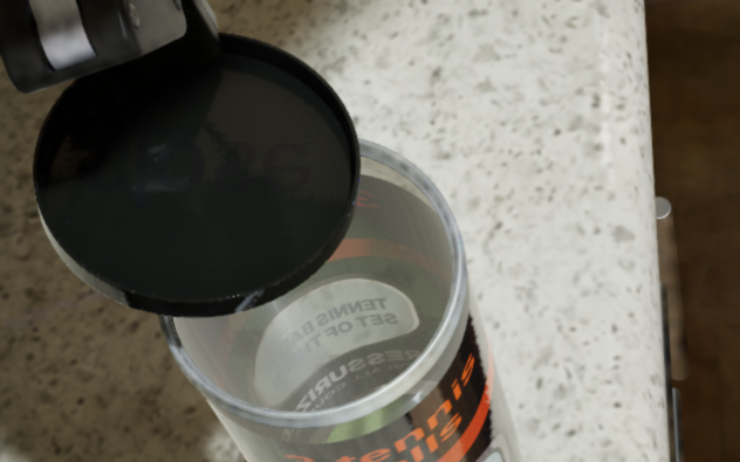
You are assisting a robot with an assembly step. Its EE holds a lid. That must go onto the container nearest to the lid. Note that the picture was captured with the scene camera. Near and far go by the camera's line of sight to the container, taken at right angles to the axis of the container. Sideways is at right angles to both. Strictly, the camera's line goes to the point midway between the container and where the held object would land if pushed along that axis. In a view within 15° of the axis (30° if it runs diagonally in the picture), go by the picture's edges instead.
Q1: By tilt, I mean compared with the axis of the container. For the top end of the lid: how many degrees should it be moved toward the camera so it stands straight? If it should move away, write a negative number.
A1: +2°
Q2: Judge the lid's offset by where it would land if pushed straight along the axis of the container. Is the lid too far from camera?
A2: Yes
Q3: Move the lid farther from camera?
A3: No
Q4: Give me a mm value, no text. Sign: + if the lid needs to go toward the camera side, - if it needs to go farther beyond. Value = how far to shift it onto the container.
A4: 24
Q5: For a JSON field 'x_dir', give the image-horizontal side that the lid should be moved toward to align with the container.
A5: right
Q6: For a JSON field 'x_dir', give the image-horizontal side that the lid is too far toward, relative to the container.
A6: left
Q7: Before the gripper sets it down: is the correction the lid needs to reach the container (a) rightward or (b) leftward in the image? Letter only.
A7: a
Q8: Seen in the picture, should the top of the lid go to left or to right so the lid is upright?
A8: left
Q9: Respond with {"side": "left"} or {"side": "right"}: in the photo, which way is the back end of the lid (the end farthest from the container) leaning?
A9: {"side": "right"}
